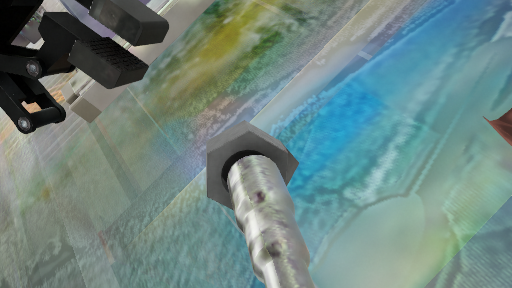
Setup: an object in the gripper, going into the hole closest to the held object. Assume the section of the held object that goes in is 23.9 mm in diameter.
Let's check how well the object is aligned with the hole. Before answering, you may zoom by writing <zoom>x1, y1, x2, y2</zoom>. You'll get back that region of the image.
<zoom>160, 80, 360, 280</zoom>
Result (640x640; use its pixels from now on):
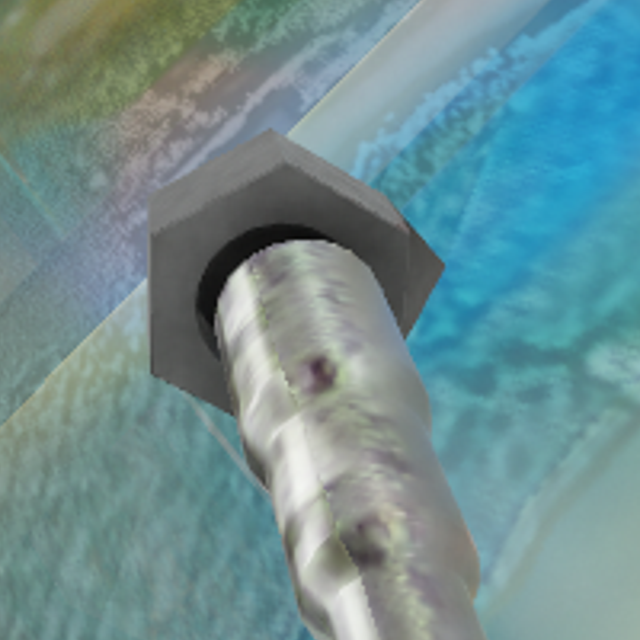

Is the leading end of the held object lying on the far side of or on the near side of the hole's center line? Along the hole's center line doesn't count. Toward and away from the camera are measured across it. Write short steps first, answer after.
Leading end at (298, 312), hole at (280, 304)
Gap along the axis ≈ 9.9 mm
Pushed straight in, it lands at (289, 288)
Its miss has a component of 12.4 px to the near side
Scale that way ≈ 6.28 px/mm
Offset = 12.4 / 6.28 = 2.0 mm
Final answer: near side

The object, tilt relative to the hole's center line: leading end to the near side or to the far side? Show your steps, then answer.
If it were straight, the object would be seen about 23° from end-on
It's seen about 33° from end-on
Its back end leans 33 - 23 = 10° to the far side, so its leading end points to the near side
Final answer: near side
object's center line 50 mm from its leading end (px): (375, 547)
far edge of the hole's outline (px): (306, 378)
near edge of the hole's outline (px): (253, 227)
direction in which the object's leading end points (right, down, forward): [-0.17, -0.45, 0.88]
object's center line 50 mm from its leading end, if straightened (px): (359, 481)
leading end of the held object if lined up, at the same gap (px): (288, 329)
